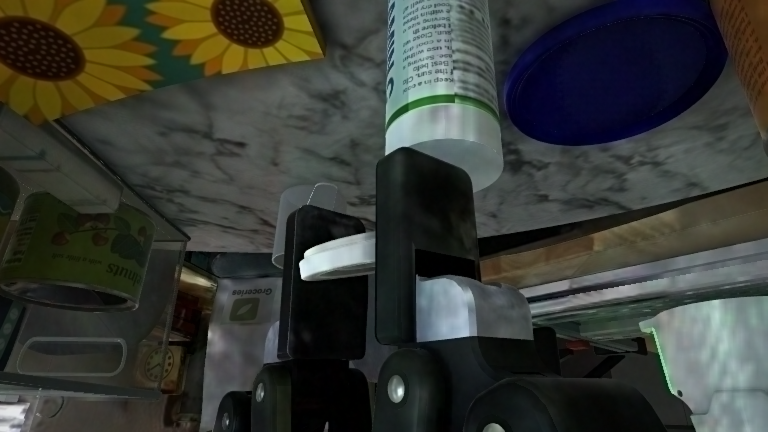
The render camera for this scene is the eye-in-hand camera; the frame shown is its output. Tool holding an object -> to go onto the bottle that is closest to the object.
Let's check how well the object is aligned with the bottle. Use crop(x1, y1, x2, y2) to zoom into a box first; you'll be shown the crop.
crop(220, 32, 620, 432)
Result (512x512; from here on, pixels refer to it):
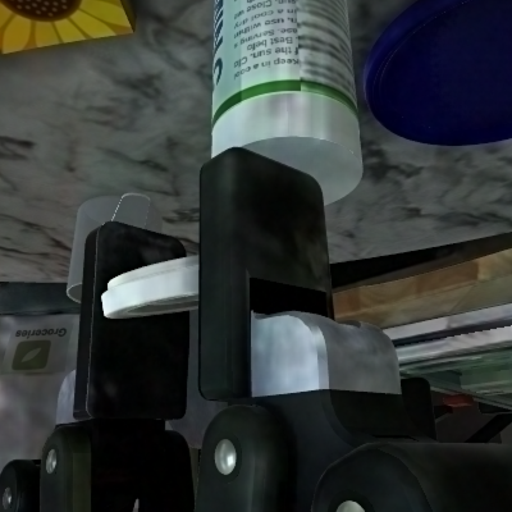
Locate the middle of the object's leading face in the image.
(194, 269)
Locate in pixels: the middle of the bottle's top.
(286, 179)
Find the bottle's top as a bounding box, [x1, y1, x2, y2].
[211, 136, 363, 213]
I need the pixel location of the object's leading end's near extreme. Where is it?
(190, 255)
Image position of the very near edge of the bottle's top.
(292, 136)
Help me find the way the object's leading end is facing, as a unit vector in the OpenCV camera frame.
[-0.18, -0.96, 0.19]
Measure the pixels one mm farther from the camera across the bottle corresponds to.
2.6
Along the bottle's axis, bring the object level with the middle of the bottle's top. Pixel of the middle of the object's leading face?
(197, 177)
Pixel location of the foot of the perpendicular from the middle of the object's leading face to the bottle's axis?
(290, 271)
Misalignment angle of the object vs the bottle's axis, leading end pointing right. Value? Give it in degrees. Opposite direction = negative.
-11
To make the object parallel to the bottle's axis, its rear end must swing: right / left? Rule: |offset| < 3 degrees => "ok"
left
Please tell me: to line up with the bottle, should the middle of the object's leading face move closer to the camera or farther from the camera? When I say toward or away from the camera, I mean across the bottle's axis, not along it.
farther
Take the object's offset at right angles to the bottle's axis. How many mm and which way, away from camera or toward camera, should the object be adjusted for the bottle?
1 mm away from the camera.
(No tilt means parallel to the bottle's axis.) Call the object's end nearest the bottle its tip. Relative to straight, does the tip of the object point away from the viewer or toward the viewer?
toward
